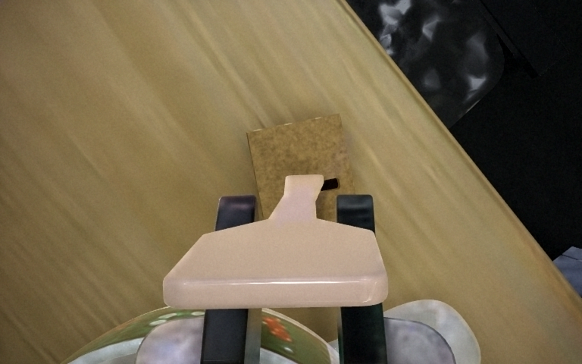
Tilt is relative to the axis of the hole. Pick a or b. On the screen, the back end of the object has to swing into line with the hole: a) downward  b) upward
b
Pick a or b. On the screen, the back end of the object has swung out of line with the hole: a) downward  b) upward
a
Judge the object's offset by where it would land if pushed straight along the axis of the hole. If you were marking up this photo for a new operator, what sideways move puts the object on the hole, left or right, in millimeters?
Right, 5.1 mm
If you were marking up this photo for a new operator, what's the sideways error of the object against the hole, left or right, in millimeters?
Left, 5.1 mm
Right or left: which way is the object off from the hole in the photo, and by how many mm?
Left, 5.1 mm
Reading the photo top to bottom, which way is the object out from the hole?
Toward the top
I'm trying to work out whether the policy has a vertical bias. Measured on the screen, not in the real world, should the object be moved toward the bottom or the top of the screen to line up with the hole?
Bottom
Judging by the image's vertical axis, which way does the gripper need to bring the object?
Down
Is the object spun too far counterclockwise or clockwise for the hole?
Clockwise
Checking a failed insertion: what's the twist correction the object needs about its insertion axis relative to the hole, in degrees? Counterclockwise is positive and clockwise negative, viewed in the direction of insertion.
10°
